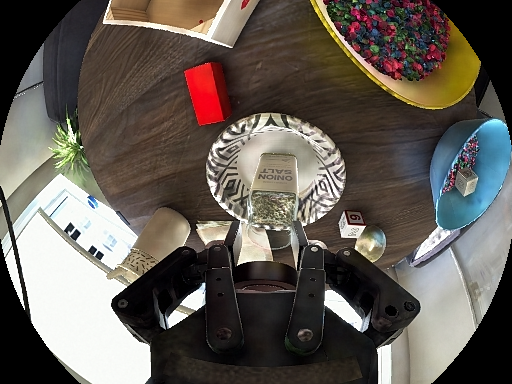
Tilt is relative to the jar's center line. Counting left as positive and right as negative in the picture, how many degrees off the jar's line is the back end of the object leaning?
-5°

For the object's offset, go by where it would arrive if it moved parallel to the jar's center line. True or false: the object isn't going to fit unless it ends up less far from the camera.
True

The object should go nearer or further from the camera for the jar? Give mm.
Nearer, 2.5 mm.

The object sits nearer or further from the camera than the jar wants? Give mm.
Further, 2.5 mm.
